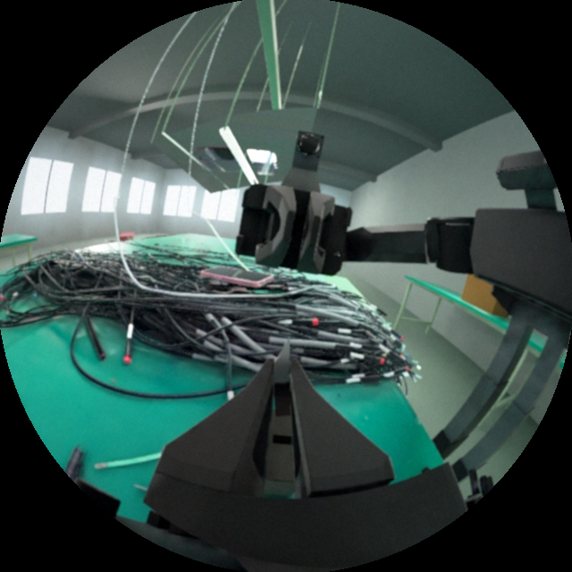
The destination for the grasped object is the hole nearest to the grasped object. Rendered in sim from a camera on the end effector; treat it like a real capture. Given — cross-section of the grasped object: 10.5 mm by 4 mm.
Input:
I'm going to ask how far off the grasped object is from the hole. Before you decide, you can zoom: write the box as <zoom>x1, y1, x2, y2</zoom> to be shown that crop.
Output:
<zoom>220, 360, 320, 460</zoom>
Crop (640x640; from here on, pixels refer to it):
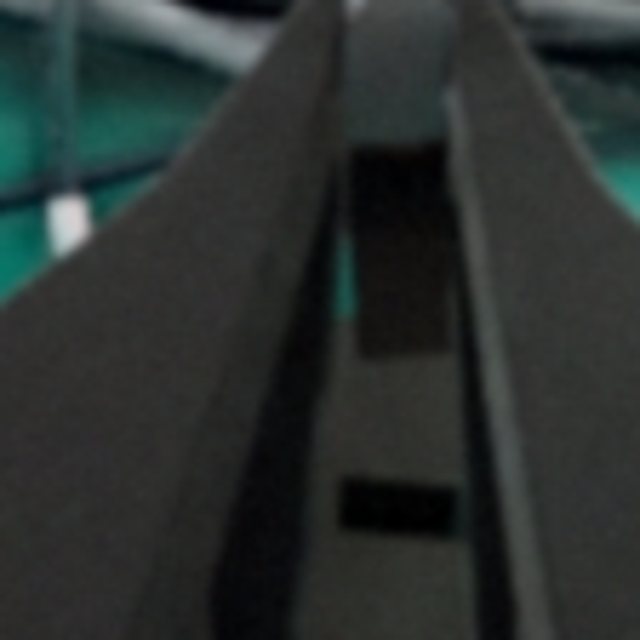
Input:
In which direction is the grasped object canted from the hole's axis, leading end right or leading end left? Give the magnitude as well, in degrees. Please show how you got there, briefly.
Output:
Leading end at (405, 348)
30 mm back along its center line: (401, 163)
If it were straight, that would be at (465, 152)
The difference has a component of 57.2 px left
At about 11.33 px/mm, that's 57.2 / 11.33 = 5.0 mm
Its upper end leans asin(5.0 / 30) = 10° that way, so its leading end points right
So: right, 10°
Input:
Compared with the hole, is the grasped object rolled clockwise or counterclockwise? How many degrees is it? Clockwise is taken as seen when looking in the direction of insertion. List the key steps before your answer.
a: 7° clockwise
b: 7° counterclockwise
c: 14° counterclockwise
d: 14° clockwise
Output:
Across its leading end, its midline runs from (354, 352) to (456, 344)
Matched to the hole, that would run from (354, 347) to (456, 348)
So it's rolled about 7° counterclockwise
So: b
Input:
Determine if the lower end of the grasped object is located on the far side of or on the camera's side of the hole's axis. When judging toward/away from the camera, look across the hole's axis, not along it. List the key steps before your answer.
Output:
Leading end at (405, 348), hole at (403, 508)
Gap along the axis ≈ 22.9 mm
Pushed straight in, it lands at (370, 459)
Its miss has a component of 37.9 px away from the camera
Scale that way ≈ 6.91 px/mm
Offset = 37.9 / 6.91 = 5.5 mm
So: far side
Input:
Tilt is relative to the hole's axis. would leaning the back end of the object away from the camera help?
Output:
yes
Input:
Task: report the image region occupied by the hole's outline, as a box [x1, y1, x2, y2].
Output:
[336, 473, 467, 542]
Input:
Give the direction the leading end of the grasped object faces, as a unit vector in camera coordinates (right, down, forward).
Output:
[0.00, 0.95, 0.32]
